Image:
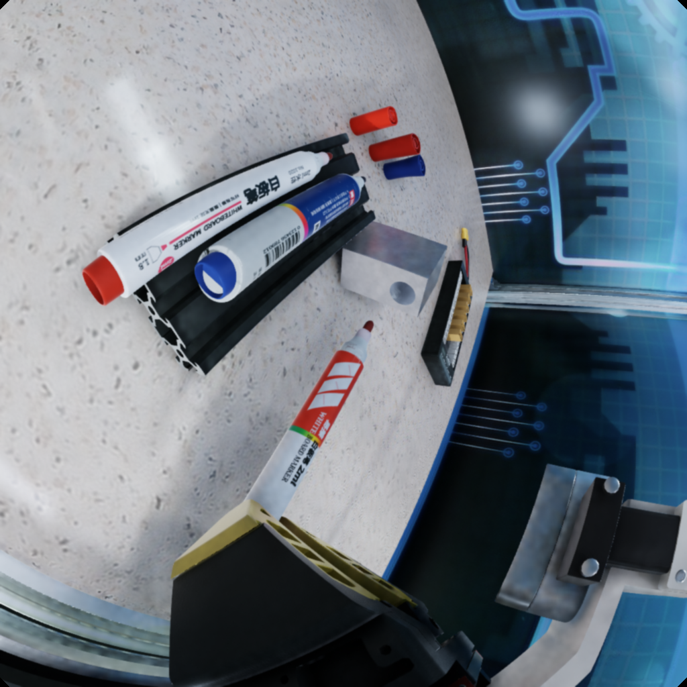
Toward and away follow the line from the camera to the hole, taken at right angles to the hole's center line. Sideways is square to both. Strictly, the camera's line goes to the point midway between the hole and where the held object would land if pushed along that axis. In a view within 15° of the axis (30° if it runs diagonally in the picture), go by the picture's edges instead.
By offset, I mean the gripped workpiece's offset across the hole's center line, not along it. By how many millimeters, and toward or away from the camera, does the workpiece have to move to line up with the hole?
1.3 mm away from the camera.

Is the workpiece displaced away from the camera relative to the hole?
No

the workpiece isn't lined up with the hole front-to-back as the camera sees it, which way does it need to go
back, away from the camera

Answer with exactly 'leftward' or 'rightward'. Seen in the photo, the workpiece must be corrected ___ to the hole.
rightward

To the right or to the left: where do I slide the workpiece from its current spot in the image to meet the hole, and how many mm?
To the right, 5.0 mm

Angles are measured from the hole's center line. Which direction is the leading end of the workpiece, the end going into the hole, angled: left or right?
left

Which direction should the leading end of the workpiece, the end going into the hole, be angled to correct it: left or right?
right

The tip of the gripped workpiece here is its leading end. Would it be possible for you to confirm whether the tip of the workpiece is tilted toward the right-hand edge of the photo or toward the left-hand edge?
It is tilted toward the left-hand edge.

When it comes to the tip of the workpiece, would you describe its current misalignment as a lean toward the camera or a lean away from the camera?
Toward

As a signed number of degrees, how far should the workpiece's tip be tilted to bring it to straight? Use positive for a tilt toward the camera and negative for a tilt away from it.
-7°

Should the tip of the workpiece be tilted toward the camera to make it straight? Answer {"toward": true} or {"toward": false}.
{"toward": false}
